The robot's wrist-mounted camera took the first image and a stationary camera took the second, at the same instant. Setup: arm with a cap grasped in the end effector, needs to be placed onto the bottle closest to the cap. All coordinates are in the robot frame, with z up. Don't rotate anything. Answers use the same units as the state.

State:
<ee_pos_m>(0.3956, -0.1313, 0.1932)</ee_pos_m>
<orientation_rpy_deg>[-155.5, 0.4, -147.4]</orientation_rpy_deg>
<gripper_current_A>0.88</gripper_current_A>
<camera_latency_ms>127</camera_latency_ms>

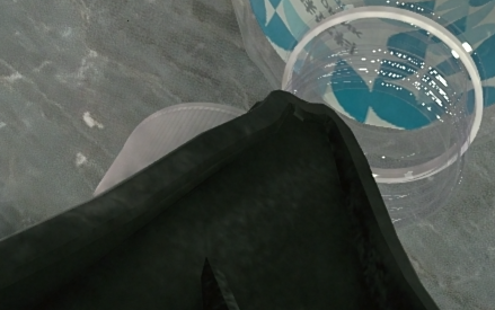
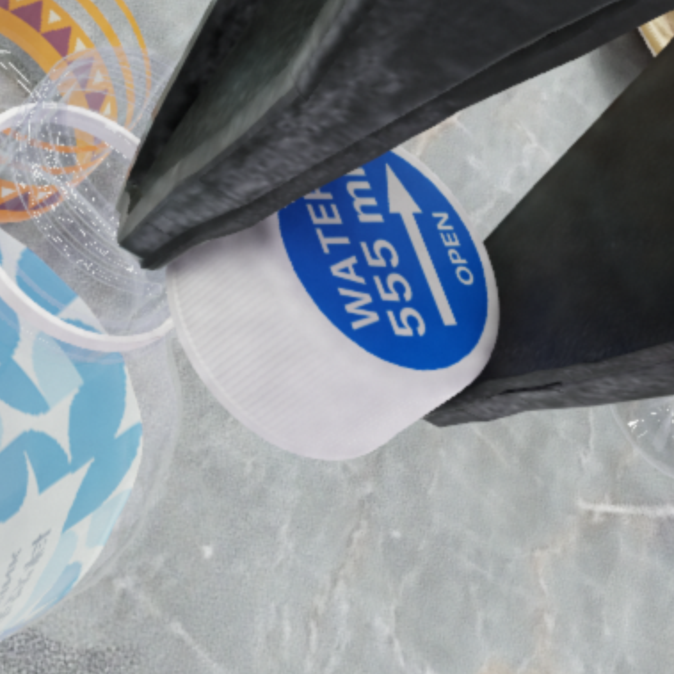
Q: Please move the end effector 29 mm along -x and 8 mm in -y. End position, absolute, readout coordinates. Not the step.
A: (0.3666, -0.1393, 0.1932)
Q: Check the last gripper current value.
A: 0.88 A
